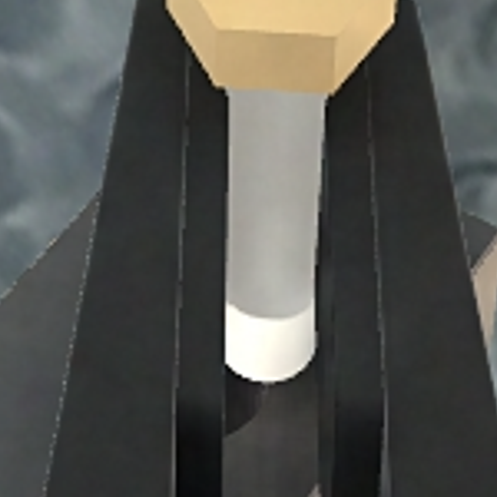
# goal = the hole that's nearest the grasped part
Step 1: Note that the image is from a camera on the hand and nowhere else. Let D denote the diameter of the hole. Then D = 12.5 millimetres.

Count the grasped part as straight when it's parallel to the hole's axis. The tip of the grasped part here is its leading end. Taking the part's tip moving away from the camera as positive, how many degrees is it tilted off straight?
5°

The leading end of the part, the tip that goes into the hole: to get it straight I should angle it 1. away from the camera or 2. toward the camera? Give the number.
2

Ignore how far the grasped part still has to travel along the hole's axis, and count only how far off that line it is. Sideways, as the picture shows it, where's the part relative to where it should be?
Too far right

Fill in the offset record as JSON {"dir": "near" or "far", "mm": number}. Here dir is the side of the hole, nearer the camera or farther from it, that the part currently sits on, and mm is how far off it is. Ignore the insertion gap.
{"dir": "far", "mm": 2}

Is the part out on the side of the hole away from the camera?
Yes

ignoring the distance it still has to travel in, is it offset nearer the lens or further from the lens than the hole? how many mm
further from the lens, 2 mm
